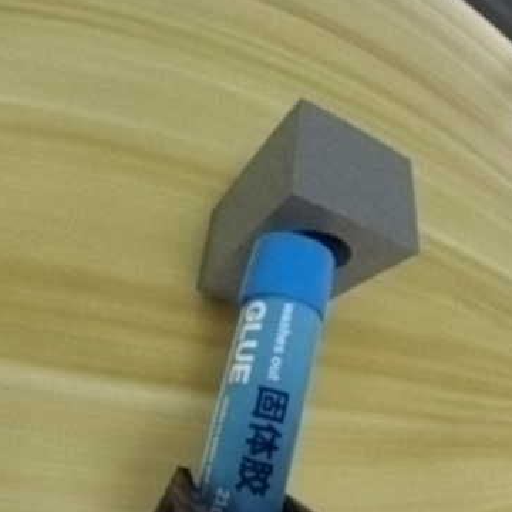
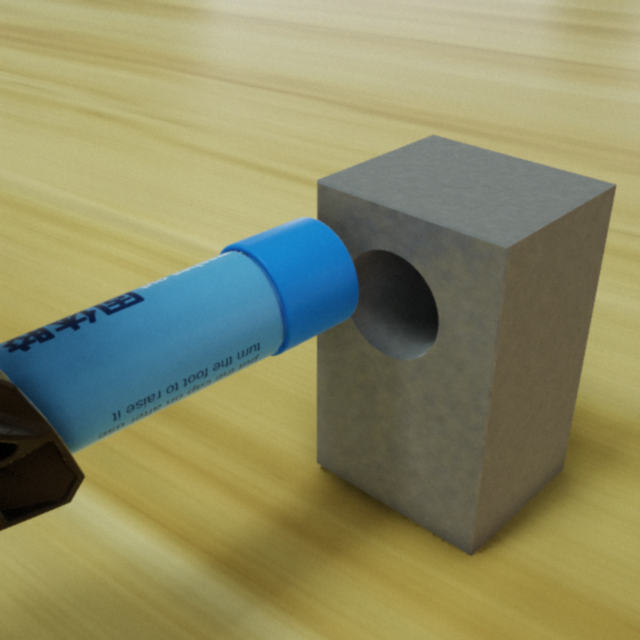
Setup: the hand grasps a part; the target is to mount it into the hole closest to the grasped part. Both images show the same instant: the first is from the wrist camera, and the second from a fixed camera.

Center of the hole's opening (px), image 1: (312, 252)
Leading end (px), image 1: (294, 255)
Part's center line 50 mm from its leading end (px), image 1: (259, 406)
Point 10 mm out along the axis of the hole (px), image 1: (310, 276)
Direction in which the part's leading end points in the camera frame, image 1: [0.22, -0.93, 0.29]
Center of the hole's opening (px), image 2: (389, 305)
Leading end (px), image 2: (321, 269)
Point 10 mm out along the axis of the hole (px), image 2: (362, 321)
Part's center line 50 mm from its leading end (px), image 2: (134, 354)
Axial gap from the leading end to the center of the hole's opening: 11 mm
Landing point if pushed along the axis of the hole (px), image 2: (351, 255)
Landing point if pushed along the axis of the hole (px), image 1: (296, 229)
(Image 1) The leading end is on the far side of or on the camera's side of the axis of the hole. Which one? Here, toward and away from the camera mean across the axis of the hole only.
Camera's side
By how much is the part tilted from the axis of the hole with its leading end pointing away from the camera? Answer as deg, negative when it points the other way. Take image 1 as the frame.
0.7
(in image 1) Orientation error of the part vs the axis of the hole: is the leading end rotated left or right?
Right
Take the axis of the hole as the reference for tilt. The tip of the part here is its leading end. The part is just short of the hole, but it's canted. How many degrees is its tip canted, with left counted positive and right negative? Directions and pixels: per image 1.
-6.7°
